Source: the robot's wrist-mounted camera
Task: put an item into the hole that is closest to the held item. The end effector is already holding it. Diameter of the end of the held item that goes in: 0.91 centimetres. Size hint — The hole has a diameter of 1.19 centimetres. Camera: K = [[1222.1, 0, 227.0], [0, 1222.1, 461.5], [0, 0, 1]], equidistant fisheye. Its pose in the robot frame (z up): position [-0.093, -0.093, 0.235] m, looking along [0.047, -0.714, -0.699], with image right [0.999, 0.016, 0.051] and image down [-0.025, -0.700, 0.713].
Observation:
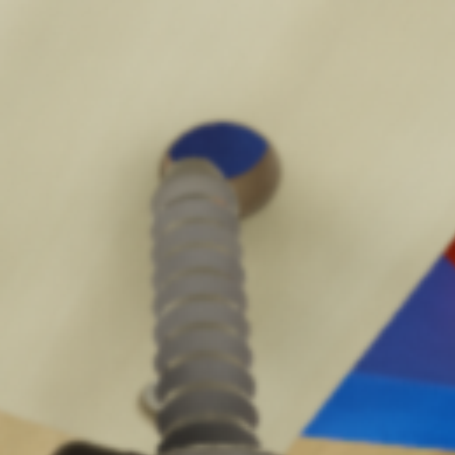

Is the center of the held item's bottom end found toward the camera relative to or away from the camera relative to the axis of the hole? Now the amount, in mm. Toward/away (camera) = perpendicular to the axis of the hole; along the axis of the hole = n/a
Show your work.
Leading end at (192, 176), hole at (220, 174)
Gap along the axis ≈ 2.8 mm
Pushed straight in, it lands at (191, 163)
Its miss has a component of 12.8 px toward the camera
Scale that way ≈ 7.85 px/mm
Offset = 12.8 / 7.85 = 1.6 mm
Answer: 1.6 mm toward
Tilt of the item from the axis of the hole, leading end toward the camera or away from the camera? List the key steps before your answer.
Leading end at (192, 176)
30 mm back along its center line: (205, 402)
If it were straight, that would be at (202, 362)
The difference has a component of 42.4 px away from the camera
At about 8.5 px/mm, that's 42.4 / 8.5 = 5.0 mm
Its back end leans asin(5.0 / 30) = 10° that way, so its leading end points toward the camera
Answer: Toward
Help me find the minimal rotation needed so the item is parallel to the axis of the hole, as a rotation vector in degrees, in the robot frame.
[-10, -1, 0]
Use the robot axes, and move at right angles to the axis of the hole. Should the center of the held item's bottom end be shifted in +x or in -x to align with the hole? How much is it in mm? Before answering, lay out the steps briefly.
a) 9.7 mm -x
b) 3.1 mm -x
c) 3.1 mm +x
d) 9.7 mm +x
Move right ≈ 3.0 mm, along [1.00, 0.06, 0.00]
Move away from the camera ≈ 1.6 mm, along [0.06, -1.00, 0.00]
x: 3.0 × 1.0 + 1.6 × 0.06 = 3.1 mm
Answer: c
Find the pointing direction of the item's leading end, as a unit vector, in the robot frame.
[-0.01, 0.17, -0.99]
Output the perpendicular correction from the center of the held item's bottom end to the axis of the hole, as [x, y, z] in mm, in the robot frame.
[3.1, -1.4, 0.0]
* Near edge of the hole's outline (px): (217, 125)
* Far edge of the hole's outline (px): (223, 220)
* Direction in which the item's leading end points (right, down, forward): [-0.06, -0.82, 0.57]
